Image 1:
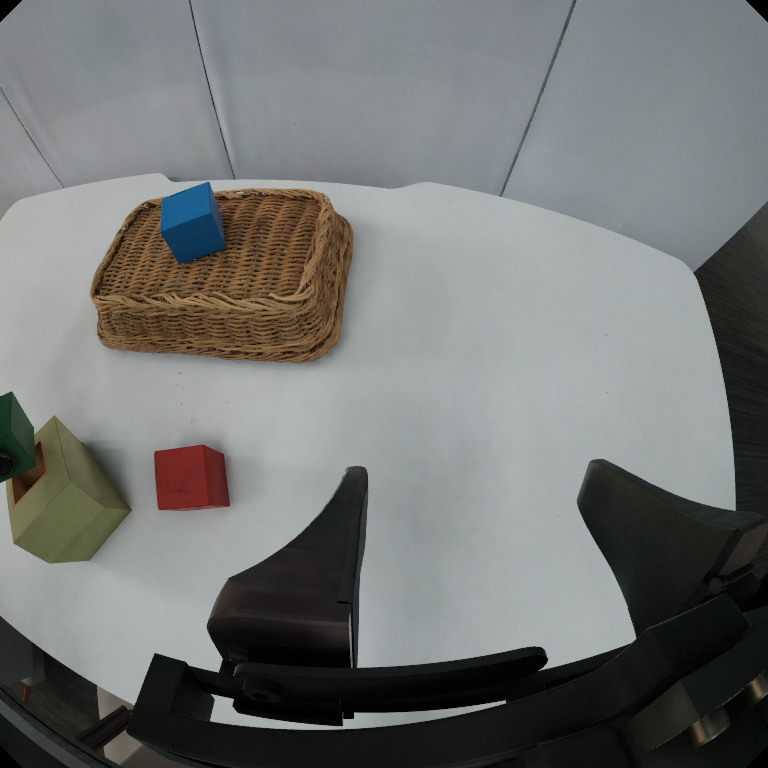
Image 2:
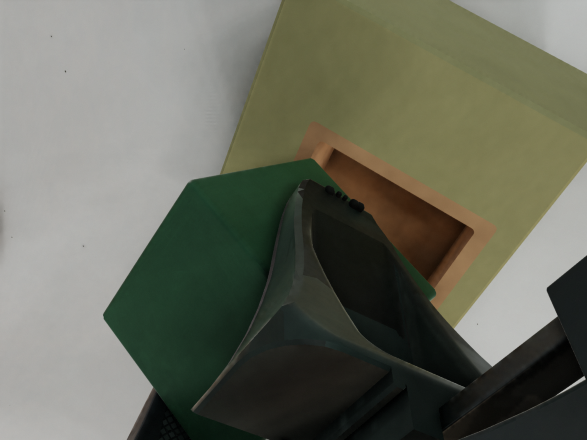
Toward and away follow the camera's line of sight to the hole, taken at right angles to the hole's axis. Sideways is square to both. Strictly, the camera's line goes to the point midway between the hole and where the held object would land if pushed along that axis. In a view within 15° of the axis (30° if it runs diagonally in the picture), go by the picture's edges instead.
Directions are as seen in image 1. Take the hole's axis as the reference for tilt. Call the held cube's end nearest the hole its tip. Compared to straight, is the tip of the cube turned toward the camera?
No
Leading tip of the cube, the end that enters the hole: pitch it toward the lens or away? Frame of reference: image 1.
Toward the lens
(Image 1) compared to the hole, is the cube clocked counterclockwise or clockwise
clockwise
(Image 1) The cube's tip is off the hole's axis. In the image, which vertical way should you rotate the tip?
Up
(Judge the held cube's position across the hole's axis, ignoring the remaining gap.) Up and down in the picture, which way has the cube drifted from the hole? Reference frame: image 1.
Up
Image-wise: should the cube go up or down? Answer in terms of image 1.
Down
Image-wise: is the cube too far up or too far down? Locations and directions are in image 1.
Too far up
